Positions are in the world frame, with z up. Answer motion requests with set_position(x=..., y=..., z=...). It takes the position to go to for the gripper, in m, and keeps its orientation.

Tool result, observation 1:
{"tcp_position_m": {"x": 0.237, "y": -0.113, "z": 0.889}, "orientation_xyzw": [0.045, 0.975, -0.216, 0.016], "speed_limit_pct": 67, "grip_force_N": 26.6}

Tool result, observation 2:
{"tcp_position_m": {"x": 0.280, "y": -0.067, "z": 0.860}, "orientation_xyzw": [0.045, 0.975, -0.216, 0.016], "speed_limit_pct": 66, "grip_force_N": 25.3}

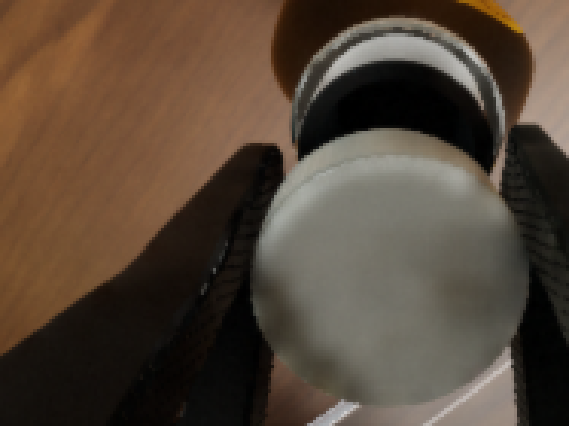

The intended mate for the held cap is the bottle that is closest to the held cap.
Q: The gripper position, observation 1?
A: {"x": 0.237, "y": -0.113, "z": 0.889}
